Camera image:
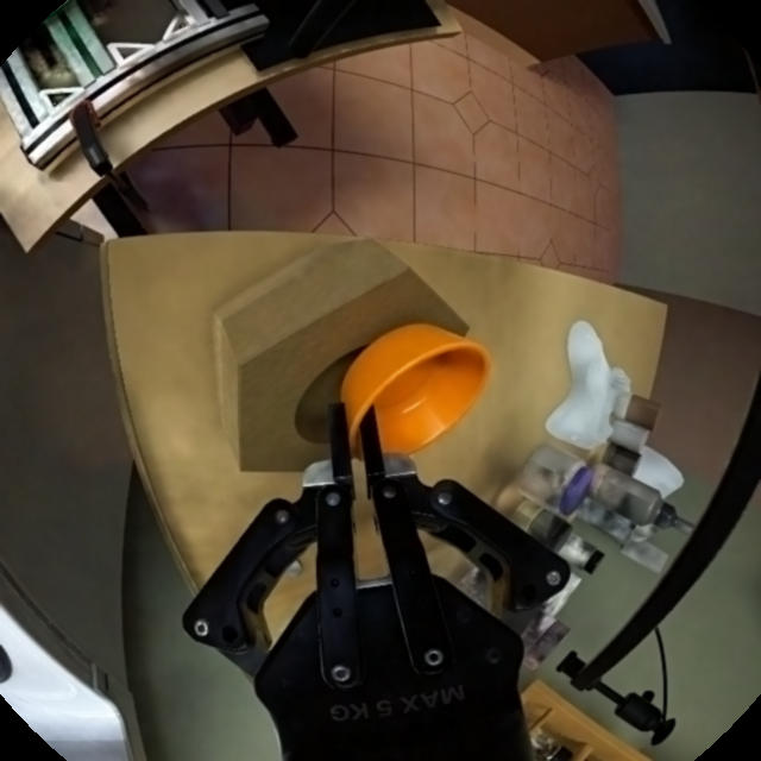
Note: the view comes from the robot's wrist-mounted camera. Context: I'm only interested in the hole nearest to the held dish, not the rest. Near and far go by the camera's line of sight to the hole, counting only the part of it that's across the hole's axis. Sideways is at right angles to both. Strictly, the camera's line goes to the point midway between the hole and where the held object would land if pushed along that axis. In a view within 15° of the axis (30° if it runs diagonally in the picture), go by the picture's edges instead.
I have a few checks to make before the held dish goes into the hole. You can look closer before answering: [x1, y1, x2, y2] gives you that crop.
[220, 220, 520, 520]
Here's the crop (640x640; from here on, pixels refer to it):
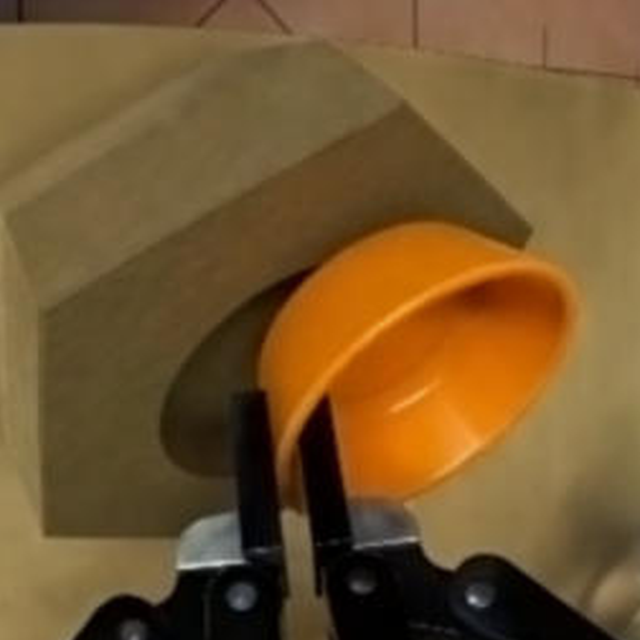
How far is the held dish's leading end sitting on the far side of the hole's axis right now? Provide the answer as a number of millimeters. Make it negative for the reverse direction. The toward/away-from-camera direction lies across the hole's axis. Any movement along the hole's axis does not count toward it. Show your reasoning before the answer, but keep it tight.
Leading end at (373, 324), hole at (300, 379)
Gap along the axis ≈ 3.2 mm
Pushed straight in, it lands at (366, 315)
Its miss has a component of 9.8 px to the near side
Scale that way ≈ 2.19 px/mm
Offset = 9.8 / 2.19 = 4.5 mm
So: -4.5
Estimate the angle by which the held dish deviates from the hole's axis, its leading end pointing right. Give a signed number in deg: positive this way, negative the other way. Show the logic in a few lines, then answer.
Leading end at (373, 324)
20 mm back along its center line: (420, 384)
If it were straight, that would be at (424, 384)
The difference has a component of 3.1 px left
At about 4.57 px/mm, that's 3.1 / 4.57 = 0.7 mm
Its rear end leans asin(0.7 / 20) = 2° that way, so its leading end points right
So: +2
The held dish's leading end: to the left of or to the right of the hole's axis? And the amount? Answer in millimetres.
21.6 mm right
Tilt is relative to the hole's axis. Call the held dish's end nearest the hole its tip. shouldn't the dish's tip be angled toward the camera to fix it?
yes
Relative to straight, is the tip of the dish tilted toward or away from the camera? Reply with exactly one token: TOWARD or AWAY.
AWAY
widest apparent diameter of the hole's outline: 305 px
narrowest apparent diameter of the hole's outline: 160 px
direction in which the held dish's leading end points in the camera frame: [-0.49, -0.67, 0.56]
